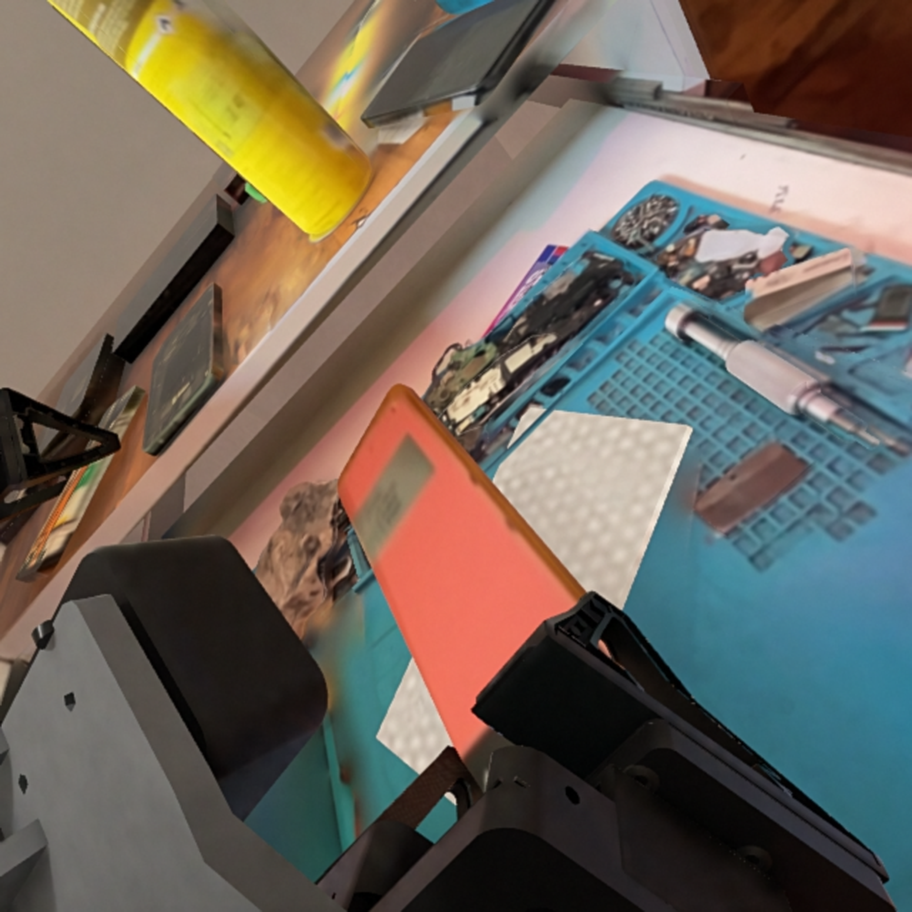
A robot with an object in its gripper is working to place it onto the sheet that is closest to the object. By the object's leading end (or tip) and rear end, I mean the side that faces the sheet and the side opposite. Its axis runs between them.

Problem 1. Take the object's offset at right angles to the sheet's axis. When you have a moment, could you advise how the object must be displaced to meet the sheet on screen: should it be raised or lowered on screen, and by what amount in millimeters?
Raised, 8 mm
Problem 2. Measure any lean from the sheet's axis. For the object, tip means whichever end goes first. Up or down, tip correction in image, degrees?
Down 16°
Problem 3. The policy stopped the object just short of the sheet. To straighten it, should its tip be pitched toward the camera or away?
Its tip should be pitched toward the camera.
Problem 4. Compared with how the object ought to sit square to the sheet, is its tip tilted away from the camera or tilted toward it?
Away from the camera
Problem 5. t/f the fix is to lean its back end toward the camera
false
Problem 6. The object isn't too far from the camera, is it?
No, it isn't.
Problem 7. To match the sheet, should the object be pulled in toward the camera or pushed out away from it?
Pushed out
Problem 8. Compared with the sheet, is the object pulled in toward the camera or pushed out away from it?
Pulled in
